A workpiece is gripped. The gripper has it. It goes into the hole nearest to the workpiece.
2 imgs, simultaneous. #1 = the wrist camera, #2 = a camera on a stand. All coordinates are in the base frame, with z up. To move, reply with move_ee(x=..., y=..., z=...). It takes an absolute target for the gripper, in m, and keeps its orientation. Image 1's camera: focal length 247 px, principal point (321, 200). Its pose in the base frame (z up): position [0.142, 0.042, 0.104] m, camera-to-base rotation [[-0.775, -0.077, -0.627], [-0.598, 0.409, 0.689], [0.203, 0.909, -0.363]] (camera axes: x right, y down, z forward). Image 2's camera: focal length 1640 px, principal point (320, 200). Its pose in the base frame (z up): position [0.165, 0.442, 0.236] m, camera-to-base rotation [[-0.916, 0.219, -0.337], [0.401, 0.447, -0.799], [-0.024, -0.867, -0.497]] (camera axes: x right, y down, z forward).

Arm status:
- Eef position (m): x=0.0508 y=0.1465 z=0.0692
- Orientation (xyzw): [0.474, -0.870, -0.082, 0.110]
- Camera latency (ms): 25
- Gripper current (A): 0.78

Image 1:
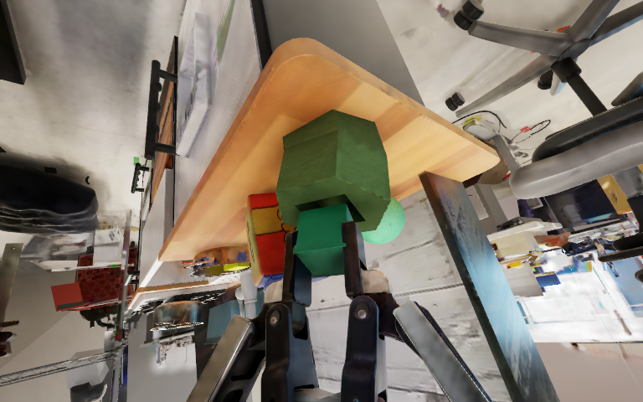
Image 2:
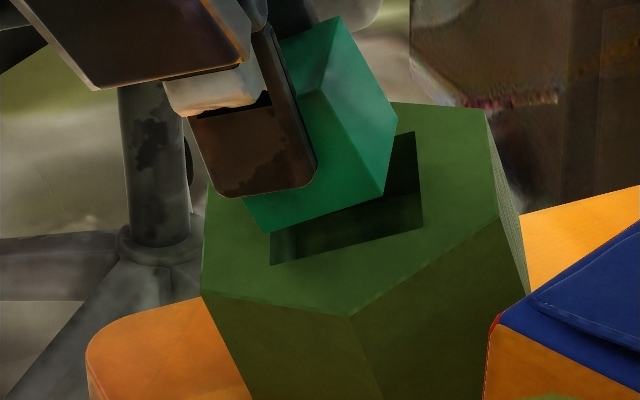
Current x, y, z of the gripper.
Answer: x=0.0508 y=0.1465 z=0.0692
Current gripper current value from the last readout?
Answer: 0.78 A
